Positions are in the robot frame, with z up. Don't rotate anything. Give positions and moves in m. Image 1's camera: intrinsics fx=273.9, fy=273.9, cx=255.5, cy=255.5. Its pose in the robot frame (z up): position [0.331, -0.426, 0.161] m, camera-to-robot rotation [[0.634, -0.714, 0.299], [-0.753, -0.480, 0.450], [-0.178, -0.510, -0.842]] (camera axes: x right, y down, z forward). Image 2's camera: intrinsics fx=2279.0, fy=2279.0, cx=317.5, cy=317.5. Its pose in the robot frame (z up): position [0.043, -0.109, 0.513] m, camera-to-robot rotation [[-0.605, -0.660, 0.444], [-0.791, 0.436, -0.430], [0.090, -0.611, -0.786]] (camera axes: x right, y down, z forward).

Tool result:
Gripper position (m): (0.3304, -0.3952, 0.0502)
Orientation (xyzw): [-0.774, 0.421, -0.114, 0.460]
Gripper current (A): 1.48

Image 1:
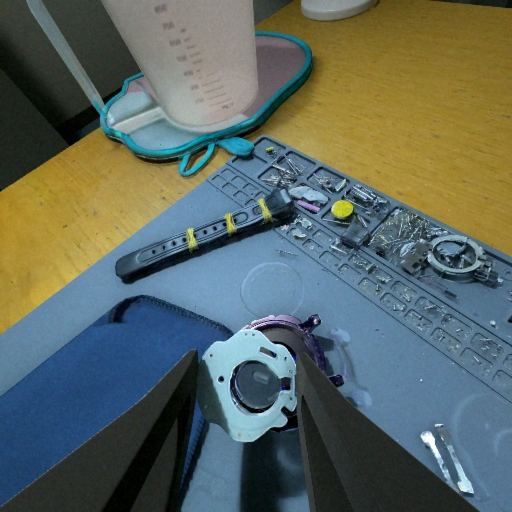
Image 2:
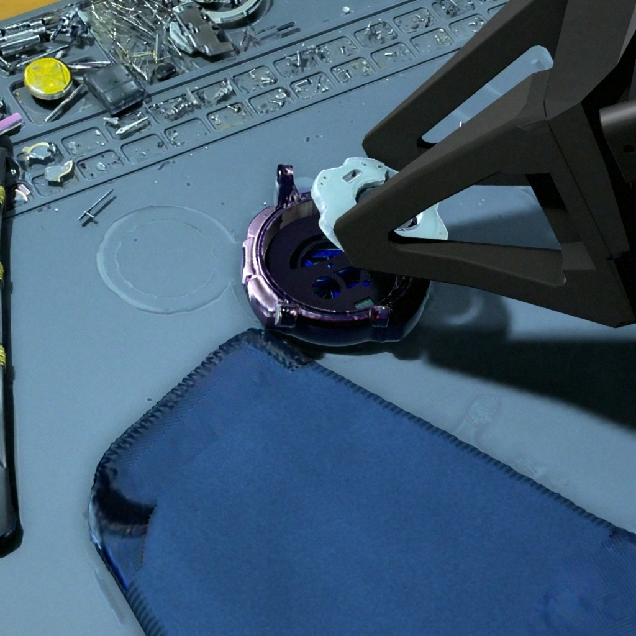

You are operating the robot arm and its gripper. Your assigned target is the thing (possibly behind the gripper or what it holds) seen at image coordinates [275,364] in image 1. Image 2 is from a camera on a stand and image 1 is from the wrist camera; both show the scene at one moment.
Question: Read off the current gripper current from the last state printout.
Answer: 1.48 A
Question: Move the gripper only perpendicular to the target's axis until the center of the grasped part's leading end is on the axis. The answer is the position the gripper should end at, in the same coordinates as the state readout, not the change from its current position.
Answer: (0.3439, -0.3936, 0.0502)
